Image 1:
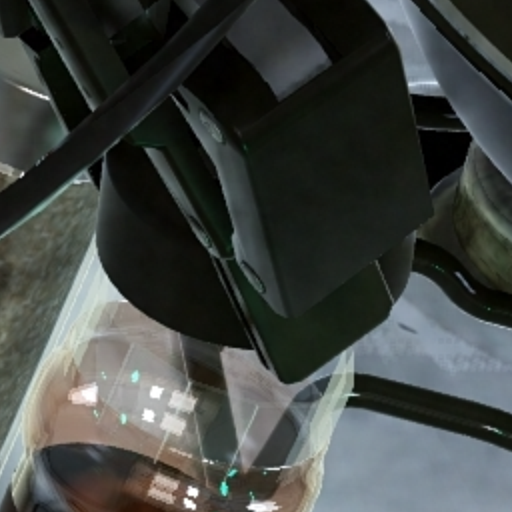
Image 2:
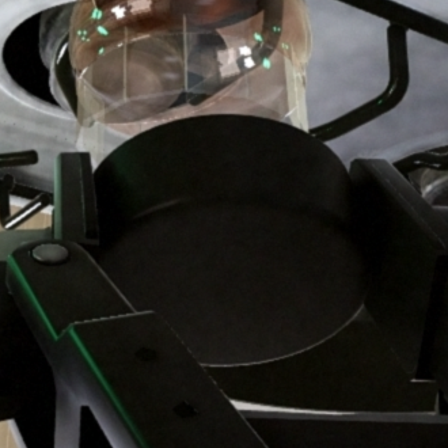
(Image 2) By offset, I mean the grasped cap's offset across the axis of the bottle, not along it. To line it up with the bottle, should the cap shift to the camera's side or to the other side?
the camera's side

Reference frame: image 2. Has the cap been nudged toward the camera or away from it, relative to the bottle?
Away from it

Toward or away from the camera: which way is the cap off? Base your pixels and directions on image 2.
Away from the camera

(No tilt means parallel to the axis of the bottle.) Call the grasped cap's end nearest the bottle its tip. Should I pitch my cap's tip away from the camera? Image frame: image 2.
No.

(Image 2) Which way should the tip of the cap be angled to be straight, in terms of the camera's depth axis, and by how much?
Toward the camera, 18.3°

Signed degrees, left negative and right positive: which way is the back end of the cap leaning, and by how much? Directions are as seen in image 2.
+3.5°

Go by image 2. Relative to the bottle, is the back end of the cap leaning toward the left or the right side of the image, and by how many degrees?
Toward the right side, 3.5 degrees

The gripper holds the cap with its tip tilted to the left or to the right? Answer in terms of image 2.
The tip is tilted to the left.

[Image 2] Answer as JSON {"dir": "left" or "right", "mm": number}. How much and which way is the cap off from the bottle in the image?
{"dir": "right", "mm": 4}
